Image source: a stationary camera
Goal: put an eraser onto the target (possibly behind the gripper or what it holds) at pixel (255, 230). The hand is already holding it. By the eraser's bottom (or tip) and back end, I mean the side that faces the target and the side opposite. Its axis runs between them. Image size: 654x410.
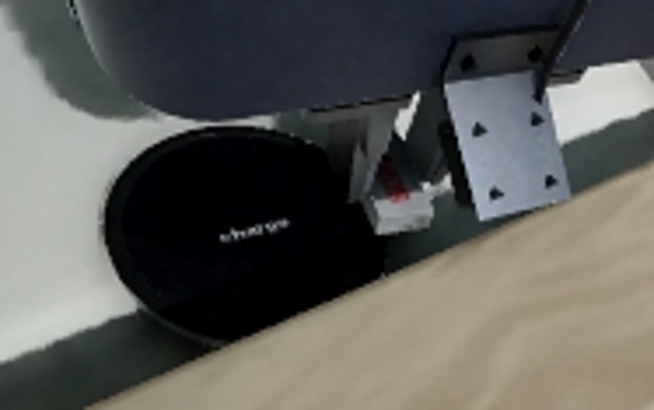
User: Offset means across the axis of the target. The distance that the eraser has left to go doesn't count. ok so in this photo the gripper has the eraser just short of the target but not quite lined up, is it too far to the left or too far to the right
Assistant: too far to the right
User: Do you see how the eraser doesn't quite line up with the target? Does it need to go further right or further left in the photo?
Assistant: It needs to go further left.
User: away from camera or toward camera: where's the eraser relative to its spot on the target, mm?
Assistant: away from camera, 14.7 mm
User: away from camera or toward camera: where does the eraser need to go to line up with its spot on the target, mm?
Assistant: toward camera, 14.7 mm
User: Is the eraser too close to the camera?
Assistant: No.
